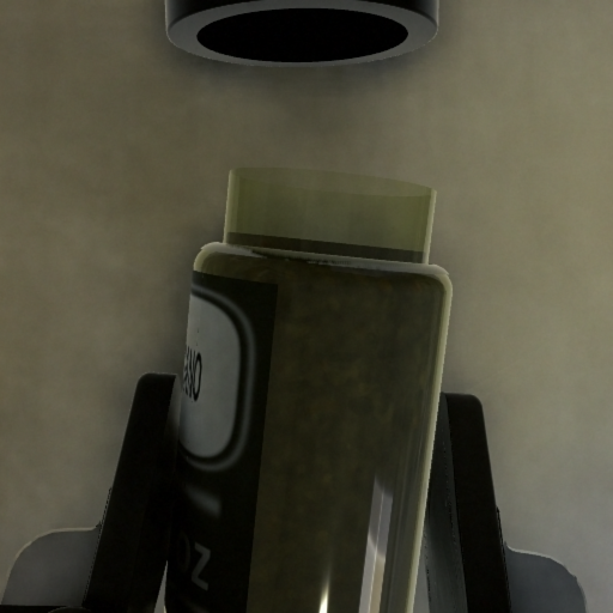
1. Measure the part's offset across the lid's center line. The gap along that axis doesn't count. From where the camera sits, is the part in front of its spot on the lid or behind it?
in front
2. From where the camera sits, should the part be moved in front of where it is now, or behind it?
behind
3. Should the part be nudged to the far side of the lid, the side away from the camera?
Yes
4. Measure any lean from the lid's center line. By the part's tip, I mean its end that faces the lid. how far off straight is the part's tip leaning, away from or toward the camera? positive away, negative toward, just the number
+3°
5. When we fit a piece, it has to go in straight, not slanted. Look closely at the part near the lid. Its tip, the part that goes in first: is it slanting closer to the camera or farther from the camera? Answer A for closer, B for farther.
B
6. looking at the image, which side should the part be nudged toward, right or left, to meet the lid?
left
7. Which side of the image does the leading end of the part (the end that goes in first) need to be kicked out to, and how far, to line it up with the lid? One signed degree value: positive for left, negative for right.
7°
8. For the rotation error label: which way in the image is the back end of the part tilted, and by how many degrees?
Left, 7°
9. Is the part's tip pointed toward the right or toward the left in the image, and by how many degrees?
Toward the right, 7°
